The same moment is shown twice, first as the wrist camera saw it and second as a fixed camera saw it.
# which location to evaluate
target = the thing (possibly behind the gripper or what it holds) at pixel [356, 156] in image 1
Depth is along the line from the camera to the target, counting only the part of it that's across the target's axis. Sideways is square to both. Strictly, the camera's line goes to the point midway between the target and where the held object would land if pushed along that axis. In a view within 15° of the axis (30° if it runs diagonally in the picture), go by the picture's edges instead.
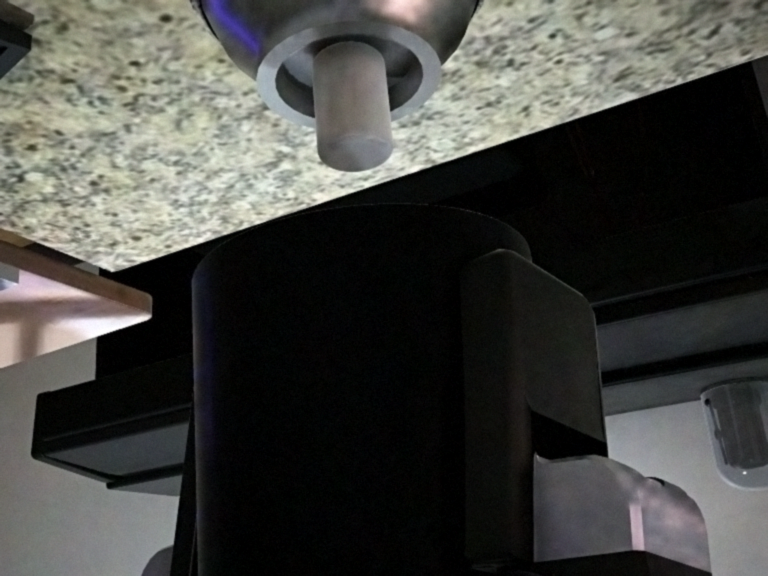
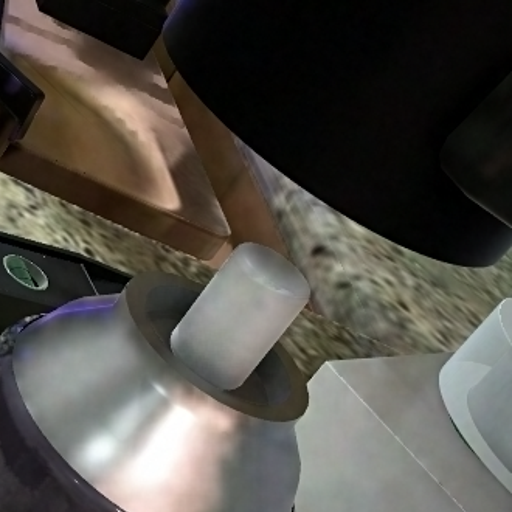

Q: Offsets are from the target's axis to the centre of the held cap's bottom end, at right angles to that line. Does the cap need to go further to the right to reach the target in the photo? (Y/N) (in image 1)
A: Y

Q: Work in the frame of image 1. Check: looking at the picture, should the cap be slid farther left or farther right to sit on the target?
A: Farther right

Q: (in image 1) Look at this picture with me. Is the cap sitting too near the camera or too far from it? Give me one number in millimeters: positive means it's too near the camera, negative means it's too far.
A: -4.7 mm
